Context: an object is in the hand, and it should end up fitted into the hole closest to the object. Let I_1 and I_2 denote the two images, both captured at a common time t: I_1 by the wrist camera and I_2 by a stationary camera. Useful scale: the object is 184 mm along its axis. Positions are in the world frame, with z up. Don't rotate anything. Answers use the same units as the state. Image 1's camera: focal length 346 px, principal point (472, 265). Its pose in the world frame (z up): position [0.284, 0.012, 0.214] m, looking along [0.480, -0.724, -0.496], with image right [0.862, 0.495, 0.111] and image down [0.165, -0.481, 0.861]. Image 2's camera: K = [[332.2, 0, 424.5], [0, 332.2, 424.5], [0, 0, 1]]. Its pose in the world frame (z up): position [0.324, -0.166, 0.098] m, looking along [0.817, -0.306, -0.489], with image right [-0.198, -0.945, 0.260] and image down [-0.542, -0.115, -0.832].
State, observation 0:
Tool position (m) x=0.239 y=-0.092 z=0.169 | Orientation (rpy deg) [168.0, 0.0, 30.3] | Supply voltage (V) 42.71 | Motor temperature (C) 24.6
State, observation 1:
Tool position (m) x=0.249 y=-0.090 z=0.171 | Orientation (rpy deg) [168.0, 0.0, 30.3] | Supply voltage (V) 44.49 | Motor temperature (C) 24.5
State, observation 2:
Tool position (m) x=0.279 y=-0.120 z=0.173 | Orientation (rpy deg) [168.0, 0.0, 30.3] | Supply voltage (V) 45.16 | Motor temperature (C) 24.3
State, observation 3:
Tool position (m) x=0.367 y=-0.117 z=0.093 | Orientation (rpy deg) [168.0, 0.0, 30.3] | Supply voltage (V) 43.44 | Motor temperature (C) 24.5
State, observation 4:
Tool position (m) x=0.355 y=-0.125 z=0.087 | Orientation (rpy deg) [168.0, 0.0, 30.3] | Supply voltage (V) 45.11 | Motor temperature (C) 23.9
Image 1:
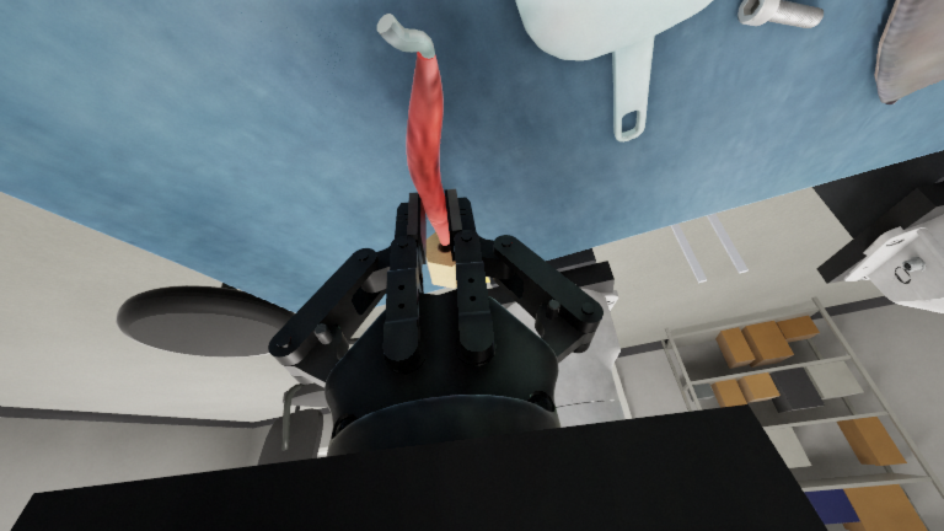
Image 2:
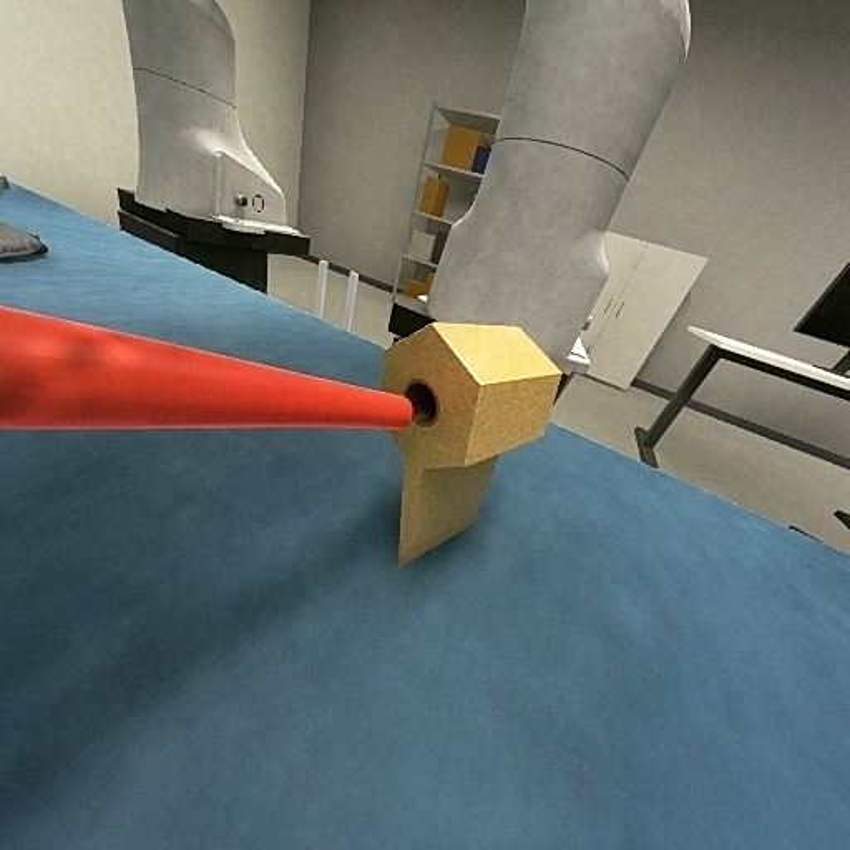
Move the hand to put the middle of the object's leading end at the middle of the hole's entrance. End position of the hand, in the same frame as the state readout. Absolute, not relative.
x=0.358 y=-0.130 z=0.089
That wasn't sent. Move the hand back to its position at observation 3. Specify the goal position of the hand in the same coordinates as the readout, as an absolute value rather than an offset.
x=0.367 y=-0.117 z=0.093
